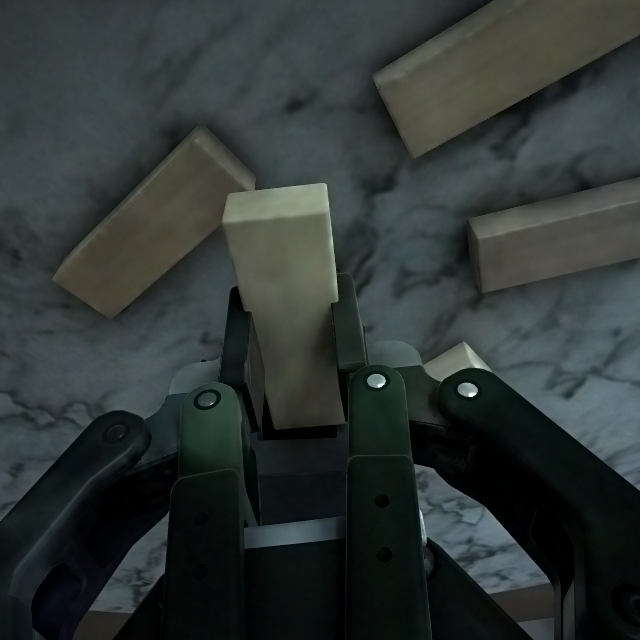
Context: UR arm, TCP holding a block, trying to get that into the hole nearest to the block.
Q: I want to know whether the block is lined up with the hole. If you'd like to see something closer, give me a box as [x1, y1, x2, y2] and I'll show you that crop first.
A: [150, 150, 480, 480]
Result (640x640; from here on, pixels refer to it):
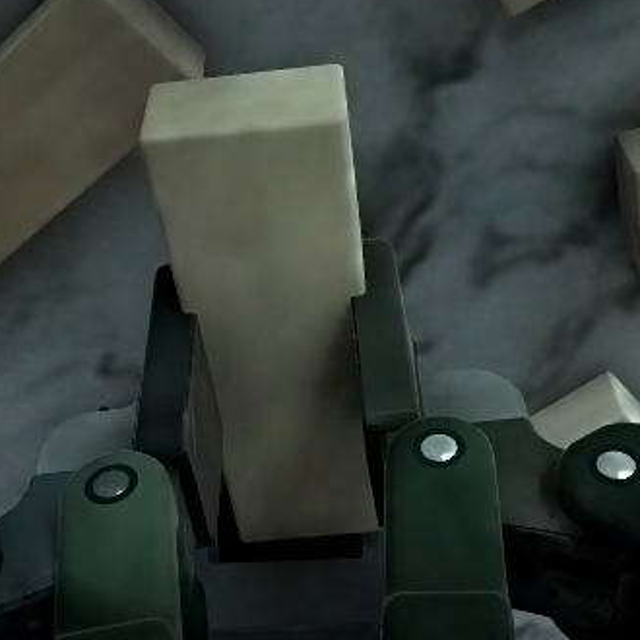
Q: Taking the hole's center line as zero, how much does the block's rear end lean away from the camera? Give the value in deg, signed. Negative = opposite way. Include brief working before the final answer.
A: Leading end at (315, 504)
50 mm back along its center line: (273, 266)
If it were straight, that would be at (309, 261)
The difference has a component of 2.1 px toward the camera
At about 4.21 px/mm, that's 2.1 / 4.21 = 0.5 mm
Its rear end leans asin(0.5 / 50) = 1° that way, so its leading end points away from the camera
Answer: -1
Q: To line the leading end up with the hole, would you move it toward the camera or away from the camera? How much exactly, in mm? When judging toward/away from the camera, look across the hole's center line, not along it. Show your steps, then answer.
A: Leading end at (315, 504), hole at (285, 524)
Gap along the axis ≈ 4.1 mm
Pushed straight in, it lands at (316, 520)
Its miss has a component of 2.2 px away from the camera
Scale that way ≈ 4.53 px/mm
Offset = 2.2 / 4.53 = 0.5 mm
Answer: Toward, 0.5 mm
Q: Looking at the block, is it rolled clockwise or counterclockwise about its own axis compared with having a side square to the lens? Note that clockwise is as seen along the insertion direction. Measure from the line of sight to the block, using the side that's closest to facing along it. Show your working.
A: Across its leading end, its midline runs from (242, 511) to (389, 497)
Square to the camera, that would run from (242, 517) to (387, 490)
So it's rolled about 7° clockwise
Answer: Clockwise
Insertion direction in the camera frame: [0.01, 0.78, 0.63]
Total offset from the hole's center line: 5.3 mm
